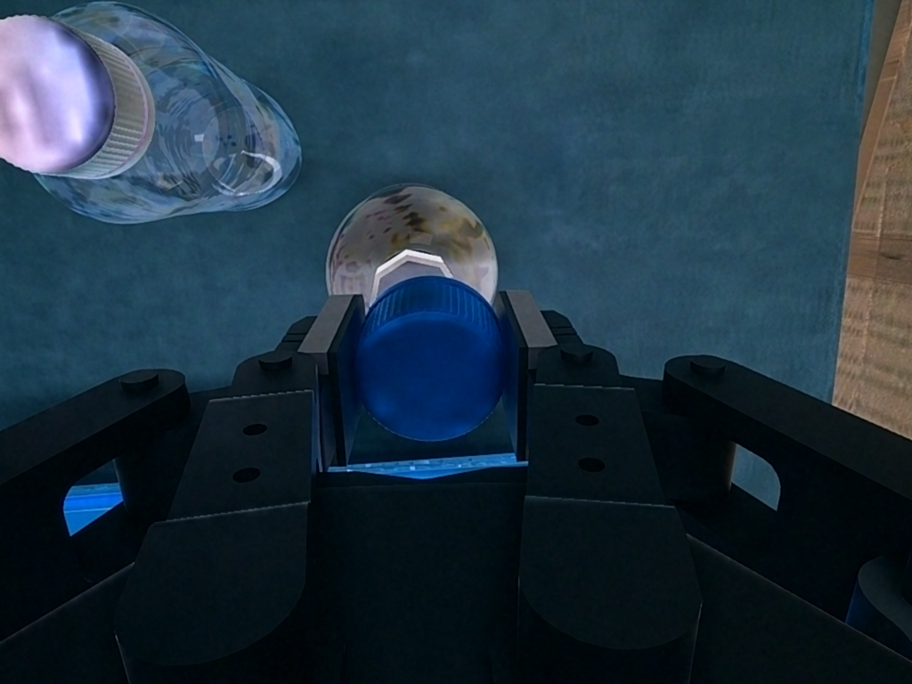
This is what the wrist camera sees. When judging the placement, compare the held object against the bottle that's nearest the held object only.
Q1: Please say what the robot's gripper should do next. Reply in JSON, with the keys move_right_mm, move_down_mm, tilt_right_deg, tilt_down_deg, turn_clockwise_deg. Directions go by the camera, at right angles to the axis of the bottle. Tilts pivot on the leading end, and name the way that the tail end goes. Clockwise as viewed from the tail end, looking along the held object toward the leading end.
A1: {"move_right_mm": -2.8, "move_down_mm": -3.5, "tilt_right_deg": 3, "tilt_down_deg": -12, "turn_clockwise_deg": 0}
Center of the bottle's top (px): (415, 302)
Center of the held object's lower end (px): (431, 341)
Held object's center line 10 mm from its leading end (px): (430, 362)
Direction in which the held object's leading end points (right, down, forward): [-0.02, -0.43, 0.90]
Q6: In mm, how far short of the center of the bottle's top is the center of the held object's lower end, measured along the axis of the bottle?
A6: Can't tell exactly when looking along the axis: roughly 22 to 40 mm. A look from the side would help.
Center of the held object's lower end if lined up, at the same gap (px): (418, 325)
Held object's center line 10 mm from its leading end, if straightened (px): (433, 352)
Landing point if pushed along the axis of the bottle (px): (426, 315)
